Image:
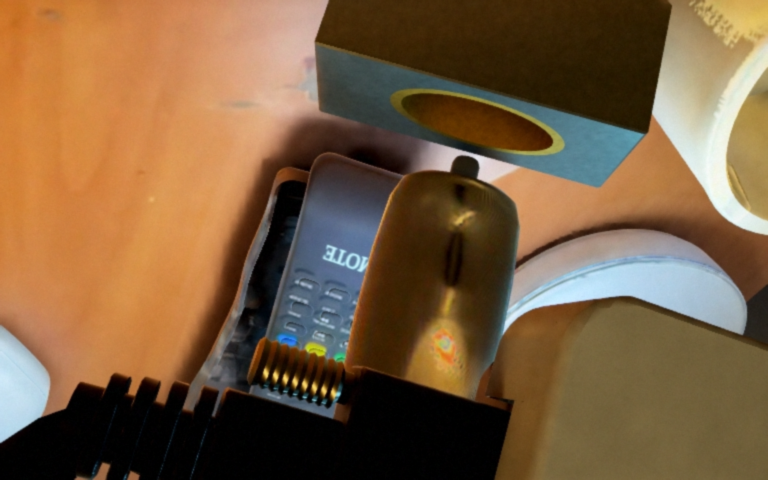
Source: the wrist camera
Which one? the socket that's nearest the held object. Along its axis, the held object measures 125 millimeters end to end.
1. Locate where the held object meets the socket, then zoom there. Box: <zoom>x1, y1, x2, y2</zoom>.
<zoom>280, 70, 660, 450</zoom>
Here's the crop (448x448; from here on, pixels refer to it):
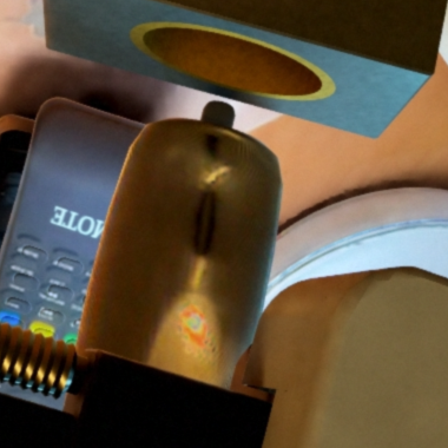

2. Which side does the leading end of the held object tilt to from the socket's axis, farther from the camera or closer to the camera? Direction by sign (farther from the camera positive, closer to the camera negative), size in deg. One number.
1

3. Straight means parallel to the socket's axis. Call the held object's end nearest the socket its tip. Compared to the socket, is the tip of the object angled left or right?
Left.

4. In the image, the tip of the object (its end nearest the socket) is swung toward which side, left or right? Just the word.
left

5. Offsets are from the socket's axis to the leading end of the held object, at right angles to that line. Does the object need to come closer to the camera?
Yes.

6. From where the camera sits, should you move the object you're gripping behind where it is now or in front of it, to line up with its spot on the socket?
In front

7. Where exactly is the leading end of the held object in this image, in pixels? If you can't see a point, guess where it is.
(220, 107)

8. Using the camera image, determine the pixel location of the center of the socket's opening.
(231, 62)

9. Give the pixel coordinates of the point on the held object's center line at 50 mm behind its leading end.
(171, 317)

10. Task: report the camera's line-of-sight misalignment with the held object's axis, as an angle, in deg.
65°

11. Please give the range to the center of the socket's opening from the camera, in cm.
19.3 cm

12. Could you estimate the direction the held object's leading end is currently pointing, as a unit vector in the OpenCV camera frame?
[0.24, -0.92, 0.31]

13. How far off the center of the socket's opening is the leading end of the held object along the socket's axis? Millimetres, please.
2 mm

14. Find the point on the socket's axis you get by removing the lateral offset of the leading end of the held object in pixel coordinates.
(229, 70)

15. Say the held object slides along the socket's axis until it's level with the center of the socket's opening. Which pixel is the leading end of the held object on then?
(222, 100)

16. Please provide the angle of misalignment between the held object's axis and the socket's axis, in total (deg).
2°
